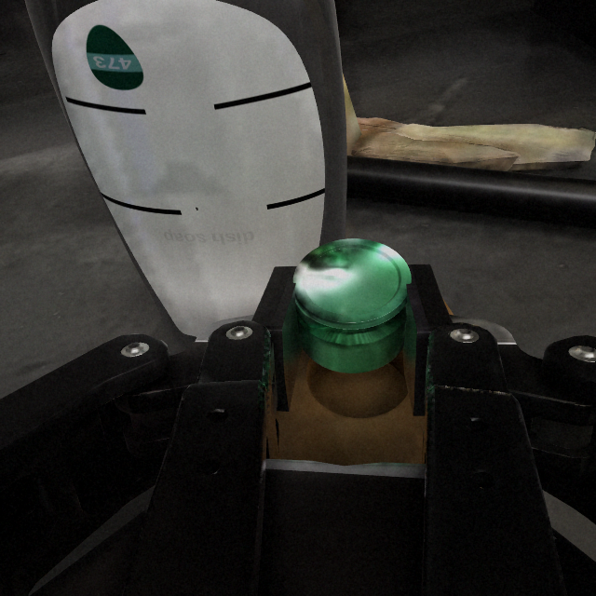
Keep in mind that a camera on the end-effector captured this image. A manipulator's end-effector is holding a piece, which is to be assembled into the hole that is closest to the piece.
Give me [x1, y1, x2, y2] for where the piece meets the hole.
[200, 240, 450, 490]
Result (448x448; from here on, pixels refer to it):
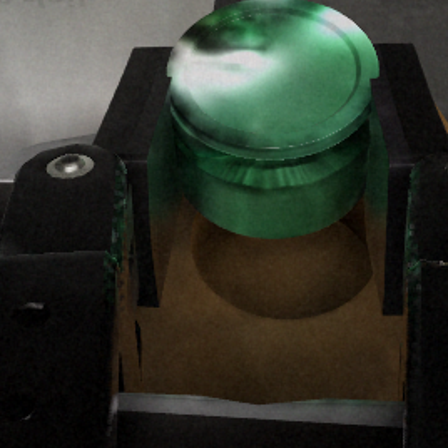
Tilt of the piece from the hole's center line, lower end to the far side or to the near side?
Far side
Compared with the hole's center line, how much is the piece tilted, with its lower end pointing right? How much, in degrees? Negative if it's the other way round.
0
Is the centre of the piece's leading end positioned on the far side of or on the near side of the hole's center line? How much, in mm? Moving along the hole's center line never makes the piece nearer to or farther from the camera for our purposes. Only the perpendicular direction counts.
Near side, 2 mm
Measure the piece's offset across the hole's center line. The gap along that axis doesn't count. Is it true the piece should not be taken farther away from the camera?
No
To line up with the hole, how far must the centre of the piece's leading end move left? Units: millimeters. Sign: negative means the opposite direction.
-2
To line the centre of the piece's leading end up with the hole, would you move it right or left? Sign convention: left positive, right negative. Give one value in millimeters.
-2
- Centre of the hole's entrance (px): (284, 236)
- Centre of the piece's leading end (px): (272, 156)
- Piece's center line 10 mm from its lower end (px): (270, 114)
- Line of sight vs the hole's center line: 37 deg
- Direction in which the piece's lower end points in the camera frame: [0.10, 0.67, 0.74]
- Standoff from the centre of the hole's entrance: 23 mm
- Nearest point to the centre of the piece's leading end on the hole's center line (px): (283, 145)
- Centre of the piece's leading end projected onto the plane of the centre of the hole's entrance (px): (274, 247)
